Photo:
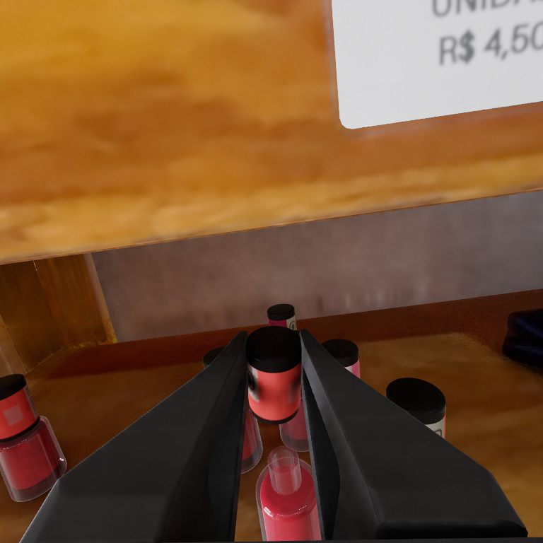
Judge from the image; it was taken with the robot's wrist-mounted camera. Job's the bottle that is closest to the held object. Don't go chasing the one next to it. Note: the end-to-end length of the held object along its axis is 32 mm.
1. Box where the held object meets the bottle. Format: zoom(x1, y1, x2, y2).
zoom(170, 310, 370, 510)
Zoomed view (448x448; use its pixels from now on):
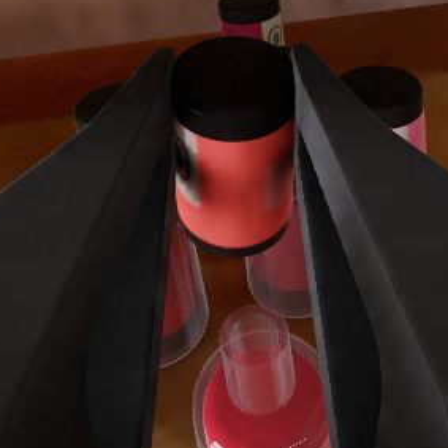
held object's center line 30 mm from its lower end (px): (233, 78)

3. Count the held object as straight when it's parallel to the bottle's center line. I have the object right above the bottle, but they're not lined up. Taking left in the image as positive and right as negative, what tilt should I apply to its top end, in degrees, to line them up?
5.8°

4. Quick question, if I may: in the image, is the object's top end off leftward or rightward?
It is off 5.8° rightward.

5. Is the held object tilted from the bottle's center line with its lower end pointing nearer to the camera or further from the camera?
further

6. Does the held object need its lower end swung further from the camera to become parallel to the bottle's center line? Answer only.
no
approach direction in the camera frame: [0.13, 0.96, 0.25]
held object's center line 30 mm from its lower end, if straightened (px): (212, 64)
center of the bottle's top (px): (253, 333)

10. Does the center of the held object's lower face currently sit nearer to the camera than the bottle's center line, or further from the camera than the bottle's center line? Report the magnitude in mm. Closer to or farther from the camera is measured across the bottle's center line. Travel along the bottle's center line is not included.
further, 7.6 mm
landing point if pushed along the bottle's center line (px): (249, 300)
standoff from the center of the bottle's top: 21.9 mm
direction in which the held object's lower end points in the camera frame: [0.01, 0.91, 0.41]
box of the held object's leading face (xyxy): [177, 163, 291, 257]
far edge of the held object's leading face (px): (228, 163)
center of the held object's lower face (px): (234, 206)
